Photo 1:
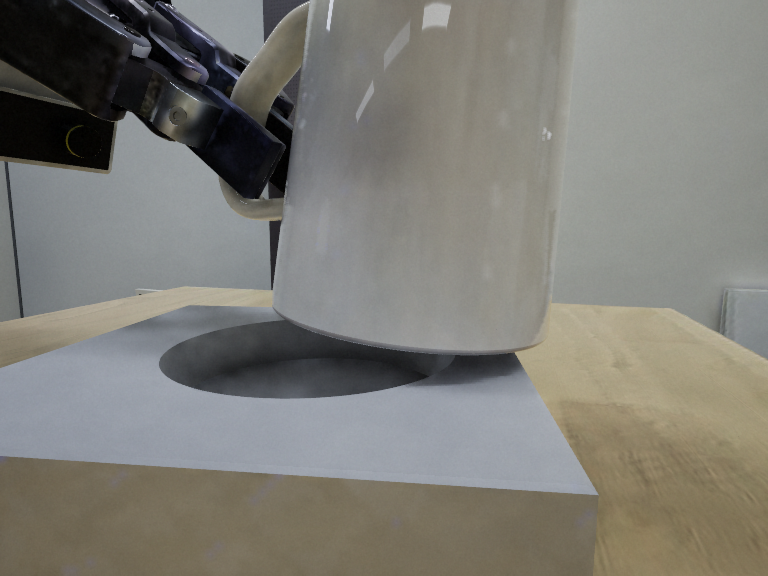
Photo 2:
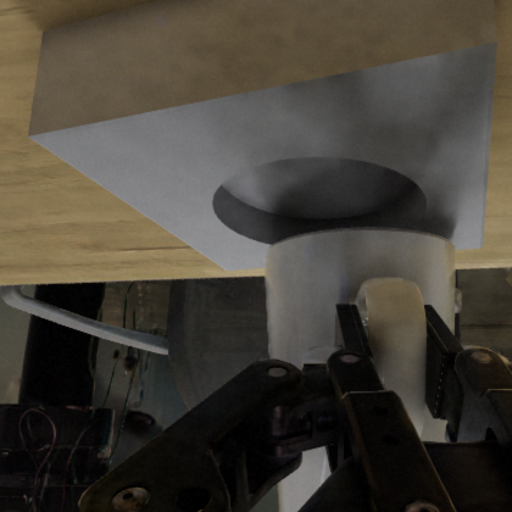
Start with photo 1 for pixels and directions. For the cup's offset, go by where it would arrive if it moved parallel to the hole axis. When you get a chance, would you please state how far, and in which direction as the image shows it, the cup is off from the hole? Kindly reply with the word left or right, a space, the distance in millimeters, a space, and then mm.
right 29.2 mm
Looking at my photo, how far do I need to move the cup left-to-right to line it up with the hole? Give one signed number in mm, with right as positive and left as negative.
-29.2 mm
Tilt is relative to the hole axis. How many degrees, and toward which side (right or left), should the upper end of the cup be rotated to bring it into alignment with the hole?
6° to the left
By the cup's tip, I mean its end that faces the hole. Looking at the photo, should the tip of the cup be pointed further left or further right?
It should be pointed further right.
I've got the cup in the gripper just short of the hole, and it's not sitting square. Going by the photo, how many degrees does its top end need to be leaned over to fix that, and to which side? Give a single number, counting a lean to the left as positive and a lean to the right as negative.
6°
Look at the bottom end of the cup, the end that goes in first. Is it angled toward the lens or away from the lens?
away
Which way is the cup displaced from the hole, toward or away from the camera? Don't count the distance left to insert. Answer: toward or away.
away
